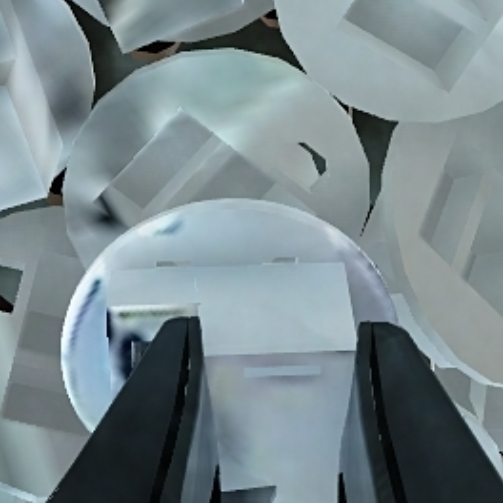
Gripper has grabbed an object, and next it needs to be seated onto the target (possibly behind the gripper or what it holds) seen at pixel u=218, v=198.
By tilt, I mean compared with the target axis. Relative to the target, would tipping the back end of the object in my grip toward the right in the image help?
Yes
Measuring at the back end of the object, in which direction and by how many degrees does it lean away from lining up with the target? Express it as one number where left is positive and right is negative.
+2°
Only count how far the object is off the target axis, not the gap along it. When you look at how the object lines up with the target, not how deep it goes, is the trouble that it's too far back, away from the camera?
Yes
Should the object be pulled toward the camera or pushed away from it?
pulled
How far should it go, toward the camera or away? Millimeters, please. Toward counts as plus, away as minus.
+10.0 mm
